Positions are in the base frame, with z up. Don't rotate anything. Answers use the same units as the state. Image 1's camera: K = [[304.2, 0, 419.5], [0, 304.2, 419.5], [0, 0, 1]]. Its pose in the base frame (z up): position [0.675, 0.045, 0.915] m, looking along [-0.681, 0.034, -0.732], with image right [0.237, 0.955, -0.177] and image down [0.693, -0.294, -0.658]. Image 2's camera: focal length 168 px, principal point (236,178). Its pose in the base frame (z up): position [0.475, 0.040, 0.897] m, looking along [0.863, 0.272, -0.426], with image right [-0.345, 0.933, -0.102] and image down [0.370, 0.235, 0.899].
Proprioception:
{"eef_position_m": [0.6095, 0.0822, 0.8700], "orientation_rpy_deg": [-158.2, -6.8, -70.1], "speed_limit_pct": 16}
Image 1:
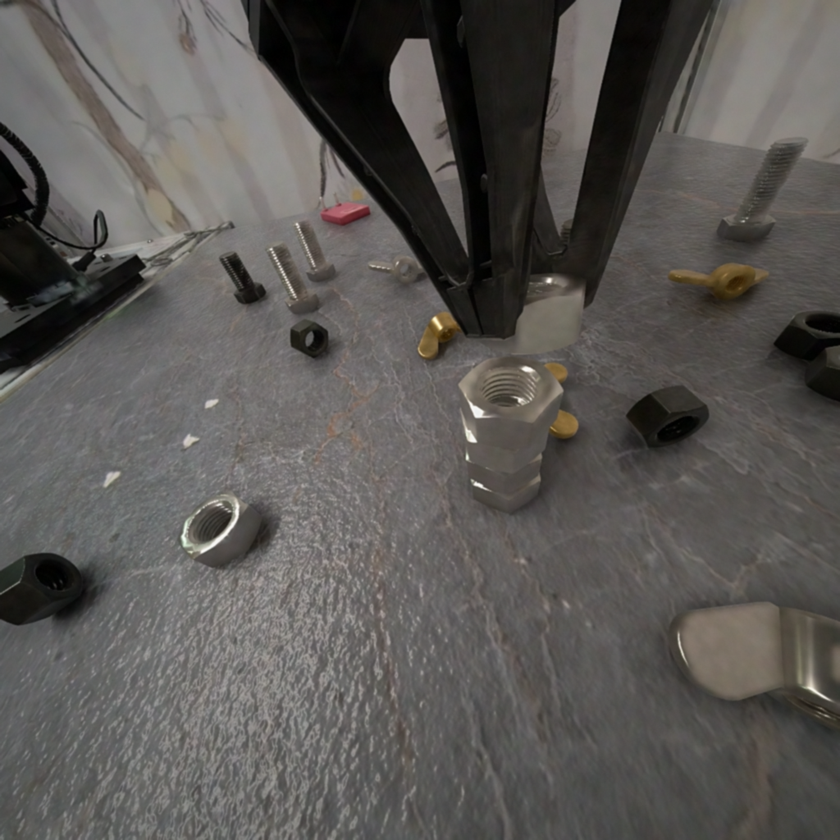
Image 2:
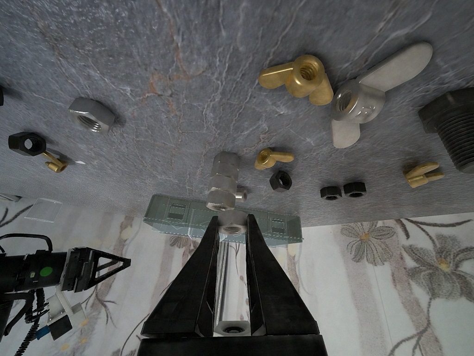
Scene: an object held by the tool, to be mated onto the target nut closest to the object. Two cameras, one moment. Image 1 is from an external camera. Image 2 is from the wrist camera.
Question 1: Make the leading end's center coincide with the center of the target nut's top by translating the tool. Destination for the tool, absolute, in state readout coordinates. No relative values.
[0.6178, 0.0727, 0.8639]
